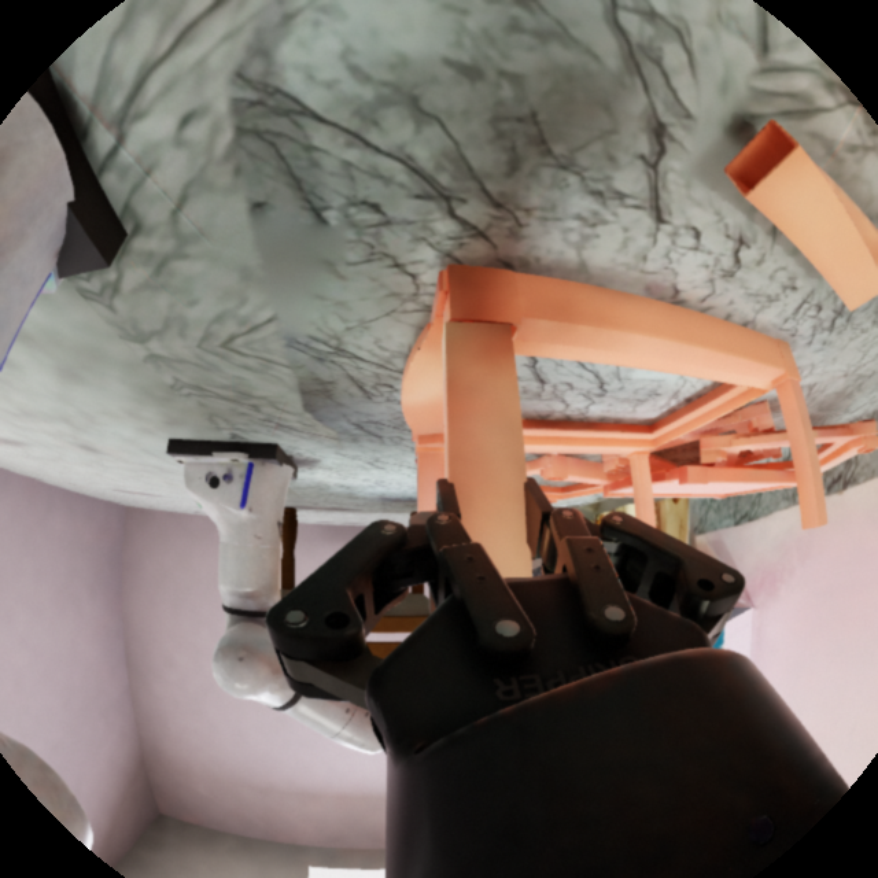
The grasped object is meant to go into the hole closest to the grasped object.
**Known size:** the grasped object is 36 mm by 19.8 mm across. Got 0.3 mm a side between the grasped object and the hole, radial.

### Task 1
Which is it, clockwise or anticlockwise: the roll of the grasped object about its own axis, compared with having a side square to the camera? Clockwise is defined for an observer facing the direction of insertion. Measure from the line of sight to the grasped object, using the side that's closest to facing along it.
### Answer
clockwise
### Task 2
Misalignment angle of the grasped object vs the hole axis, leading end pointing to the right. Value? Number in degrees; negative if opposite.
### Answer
0
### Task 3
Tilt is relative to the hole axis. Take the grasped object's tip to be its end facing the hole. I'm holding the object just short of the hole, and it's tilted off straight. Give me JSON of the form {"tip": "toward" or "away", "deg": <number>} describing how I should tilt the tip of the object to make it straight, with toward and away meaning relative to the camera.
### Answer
{"tip": "toward", "deg": 2}
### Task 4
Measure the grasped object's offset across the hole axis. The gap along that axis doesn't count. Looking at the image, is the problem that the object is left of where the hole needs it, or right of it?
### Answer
It's left of it.
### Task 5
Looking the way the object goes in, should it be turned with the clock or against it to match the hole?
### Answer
With it
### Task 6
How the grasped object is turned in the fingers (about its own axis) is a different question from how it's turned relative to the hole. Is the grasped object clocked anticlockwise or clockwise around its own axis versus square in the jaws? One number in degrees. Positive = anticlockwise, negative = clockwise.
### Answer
0
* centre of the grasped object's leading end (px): (475, 333)
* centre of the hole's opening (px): (482, 332)
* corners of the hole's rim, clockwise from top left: (452, 320), (519, 325), (508, 344), (446, 340)
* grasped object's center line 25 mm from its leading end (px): (478, 372)
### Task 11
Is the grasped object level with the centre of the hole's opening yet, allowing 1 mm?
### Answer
yes
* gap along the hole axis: 1.0 mm
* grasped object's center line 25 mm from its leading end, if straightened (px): (478, 373)
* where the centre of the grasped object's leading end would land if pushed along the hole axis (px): (475, 331)
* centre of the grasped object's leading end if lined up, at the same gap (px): (482, 334)
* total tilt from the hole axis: 2 degrees
